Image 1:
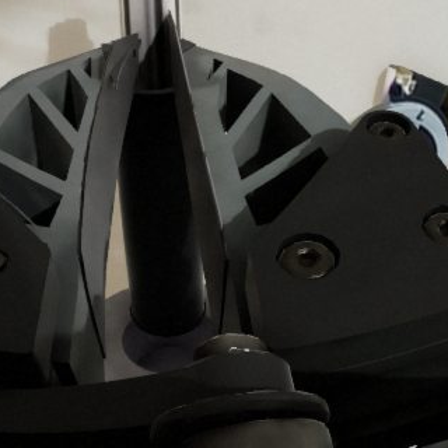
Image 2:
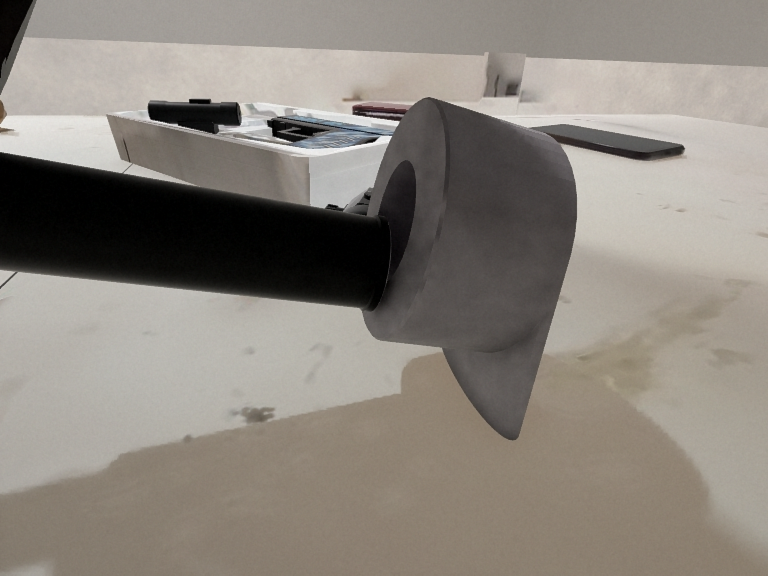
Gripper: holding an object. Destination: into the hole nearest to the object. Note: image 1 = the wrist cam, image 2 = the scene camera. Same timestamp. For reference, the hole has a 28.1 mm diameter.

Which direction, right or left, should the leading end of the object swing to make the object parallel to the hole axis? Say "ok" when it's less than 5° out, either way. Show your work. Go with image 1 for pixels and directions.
Leading end at (168,311)
50 mm back along its center line: (159,185)
If it were straight, that would be at (160,188)
The difference has a component of 0.6 px left
At about 3.84 px/mm, that's 0.6 / 3.84 = 0.2 mm
Its tail end leans asin(0.2 / 50) = 0° that way
=> ok
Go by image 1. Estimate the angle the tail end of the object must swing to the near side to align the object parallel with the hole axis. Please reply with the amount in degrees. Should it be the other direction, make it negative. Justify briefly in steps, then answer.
If it were straight, the object would be seen about 42° from end-on
It's seen about 44° from end-on
Its tail end leans 44 - 42 = 2° to the far side, so its leading end points to the near side
=> 2
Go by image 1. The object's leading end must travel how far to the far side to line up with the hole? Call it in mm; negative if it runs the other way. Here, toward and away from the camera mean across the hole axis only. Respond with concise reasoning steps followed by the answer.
Image 1: leading end at (168,311), hole at (170,338)
Image 2: leading end at (376,264), hole at (391,222)
Let g be the gap along the axis, d the offset away from image 1's camera, and s the offset to the right in image 1
s ≈ -0.2 mm
In image 1 it looks 9.0 mm out along the axis: 0.62 g + 0.78 d = 9.0
In image 2 it looks 1.6 mm out along the axis: 0.96 g + 0.08 d + 0.28 s = 1.6
Solving: g = 0.8 mm, d = 10.9 mm
=> -10.9
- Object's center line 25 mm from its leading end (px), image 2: (269,249)
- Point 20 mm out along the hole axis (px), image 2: (305,204)
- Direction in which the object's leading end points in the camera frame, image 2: [0.95, 0.12, 0.28]
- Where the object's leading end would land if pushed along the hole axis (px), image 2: (379,264)
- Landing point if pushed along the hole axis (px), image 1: (168,313)
